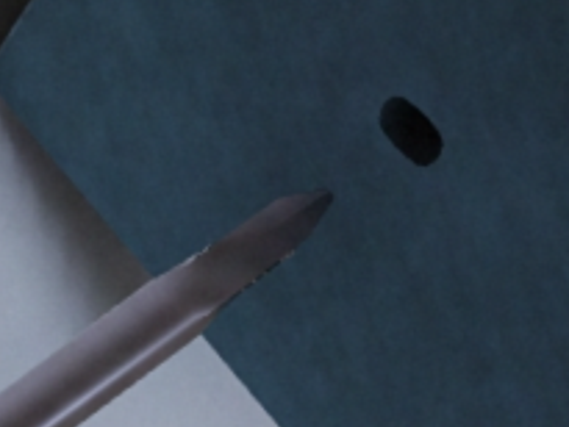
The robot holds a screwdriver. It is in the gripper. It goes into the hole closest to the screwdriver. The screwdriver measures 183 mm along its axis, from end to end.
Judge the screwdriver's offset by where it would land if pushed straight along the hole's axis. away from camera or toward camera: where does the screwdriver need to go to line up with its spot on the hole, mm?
away from camera, 4.1 mm

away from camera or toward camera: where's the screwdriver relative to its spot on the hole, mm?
toward camera, 4.1 mm

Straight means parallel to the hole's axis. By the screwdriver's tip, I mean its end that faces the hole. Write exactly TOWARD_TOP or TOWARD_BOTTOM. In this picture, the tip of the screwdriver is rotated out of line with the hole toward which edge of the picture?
TOWARD_BOTTOM

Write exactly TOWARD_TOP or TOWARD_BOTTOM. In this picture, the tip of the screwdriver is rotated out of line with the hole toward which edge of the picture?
TOWARD_BOTTOM

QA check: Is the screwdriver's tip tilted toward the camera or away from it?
The tip is tilted 2° toward the camera.

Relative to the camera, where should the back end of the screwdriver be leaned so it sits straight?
Toward the camera
